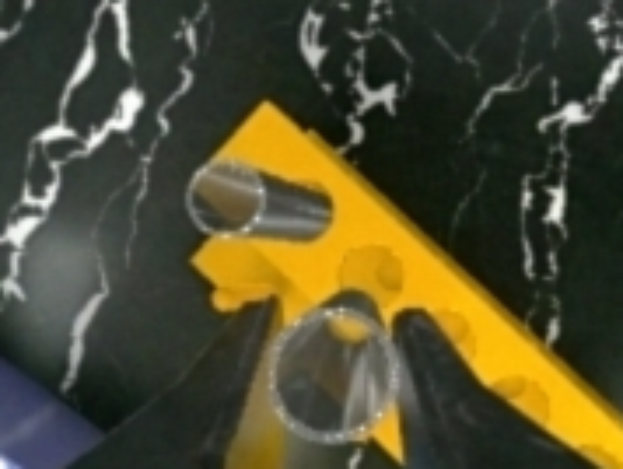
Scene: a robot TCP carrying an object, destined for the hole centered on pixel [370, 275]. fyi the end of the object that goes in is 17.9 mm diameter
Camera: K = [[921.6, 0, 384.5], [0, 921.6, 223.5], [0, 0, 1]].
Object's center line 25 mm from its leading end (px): (350, 319)
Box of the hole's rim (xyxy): [337, 242, 404, 308]
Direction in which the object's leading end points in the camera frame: [-0.02, 0.05, 1.00]
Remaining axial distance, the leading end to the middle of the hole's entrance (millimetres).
Can't tell exactly when looking along the axis: probably 0 to 14 mm. A look from the side would help.
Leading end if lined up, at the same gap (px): (370, 275)
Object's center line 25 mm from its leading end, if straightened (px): (340, 319)
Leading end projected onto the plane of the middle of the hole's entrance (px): (353, 314)
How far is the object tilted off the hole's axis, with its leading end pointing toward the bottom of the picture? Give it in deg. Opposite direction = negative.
0
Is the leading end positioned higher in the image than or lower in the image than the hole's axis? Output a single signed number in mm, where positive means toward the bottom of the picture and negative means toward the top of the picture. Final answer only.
13
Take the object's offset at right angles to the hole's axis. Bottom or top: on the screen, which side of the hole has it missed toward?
bottom
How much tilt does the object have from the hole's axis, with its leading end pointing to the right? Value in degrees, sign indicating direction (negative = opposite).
-7
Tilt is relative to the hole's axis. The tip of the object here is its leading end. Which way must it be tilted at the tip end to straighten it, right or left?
right
